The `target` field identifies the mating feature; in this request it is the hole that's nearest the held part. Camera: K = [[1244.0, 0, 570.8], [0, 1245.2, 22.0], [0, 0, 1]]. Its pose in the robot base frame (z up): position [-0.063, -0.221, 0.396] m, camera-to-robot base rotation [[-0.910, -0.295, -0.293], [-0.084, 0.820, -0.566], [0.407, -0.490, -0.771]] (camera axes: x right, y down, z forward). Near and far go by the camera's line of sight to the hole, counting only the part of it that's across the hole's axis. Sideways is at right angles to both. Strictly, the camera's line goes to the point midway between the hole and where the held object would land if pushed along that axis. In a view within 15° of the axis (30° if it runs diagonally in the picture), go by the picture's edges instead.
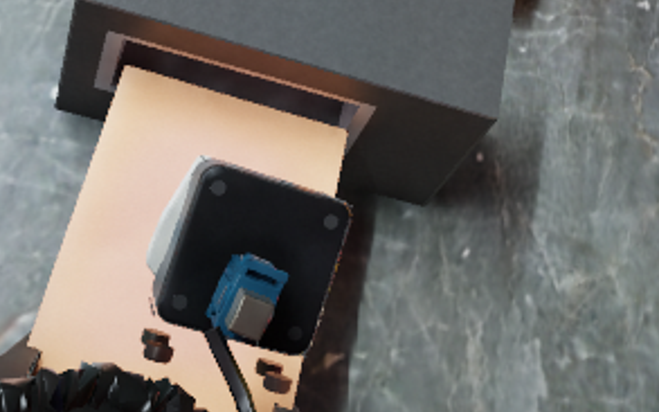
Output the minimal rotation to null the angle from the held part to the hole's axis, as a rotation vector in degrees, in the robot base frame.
[-4, 0, 0]
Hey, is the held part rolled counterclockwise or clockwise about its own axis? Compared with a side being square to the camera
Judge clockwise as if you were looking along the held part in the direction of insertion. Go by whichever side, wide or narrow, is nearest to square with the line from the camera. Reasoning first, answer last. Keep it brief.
Across its leading end, its midline runs from (117, 89) to (335, 151)
Square to the camera, that would run from (116, 93) to (337, 147)
So it's rolled about 4° clockwise
So: Clockwise
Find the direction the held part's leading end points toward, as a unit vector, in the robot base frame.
[-0.01, -1.00, -0.07]
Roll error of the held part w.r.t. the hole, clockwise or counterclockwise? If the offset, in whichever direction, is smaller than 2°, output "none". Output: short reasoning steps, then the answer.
Across its leading end, its midline runs from (117, 89) to (335, 151)
Matched to the hole, that would run from (117, 89) to (335, 150)
So it's rolled about 0°
So: none
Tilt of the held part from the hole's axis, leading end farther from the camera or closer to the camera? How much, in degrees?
Farther, 4°
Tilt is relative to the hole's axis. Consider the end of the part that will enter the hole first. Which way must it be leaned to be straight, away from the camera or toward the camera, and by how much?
Toward the camera, 4°
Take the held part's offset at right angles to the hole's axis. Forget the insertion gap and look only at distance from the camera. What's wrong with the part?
Too far from the camera.
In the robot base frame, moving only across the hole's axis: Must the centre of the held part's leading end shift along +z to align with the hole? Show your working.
Move right ≈ -0.5 mm, along [-1.00, 0.00, 0.07]
Move farther from the camera ≈ -10.0 mm, along [-0.07, 0.00, -1.00]
z: -0.5 × 0.07 + -10.0 × -1.0 = 10.0 mm
So: Yes
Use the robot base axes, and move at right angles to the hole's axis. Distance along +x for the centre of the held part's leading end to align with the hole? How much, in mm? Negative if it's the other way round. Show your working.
Move right ≈ -0.5 mm, along [-1.00, 0.00, 0.07]
Move farther from the camera ≈ -10.0 mm, along [-0.07, 0.00, -1.00]
x: -0.5 × -1.0 + -10.0 × -0.07 = 1.2 mm
So: 1.2
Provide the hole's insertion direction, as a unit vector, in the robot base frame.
[0.00, -1.00, 0.00]
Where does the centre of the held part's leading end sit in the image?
(229, 121)
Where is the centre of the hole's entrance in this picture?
(234, 97)
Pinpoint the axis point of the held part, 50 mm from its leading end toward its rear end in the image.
(189, 262)
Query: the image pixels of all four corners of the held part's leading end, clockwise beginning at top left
(125, 64), (348, 128), (322, 172), (110, 113)
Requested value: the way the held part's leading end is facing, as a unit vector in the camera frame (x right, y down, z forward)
[0.06, -0.78, 0.62]
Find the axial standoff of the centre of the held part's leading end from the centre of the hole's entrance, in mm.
3.4 mm
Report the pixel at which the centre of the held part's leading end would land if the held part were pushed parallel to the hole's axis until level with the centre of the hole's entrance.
(231, 111)
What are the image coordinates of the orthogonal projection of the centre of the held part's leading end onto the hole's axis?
(231, 106)
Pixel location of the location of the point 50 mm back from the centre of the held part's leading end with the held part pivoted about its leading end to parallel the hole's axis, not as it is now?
(188, 267)
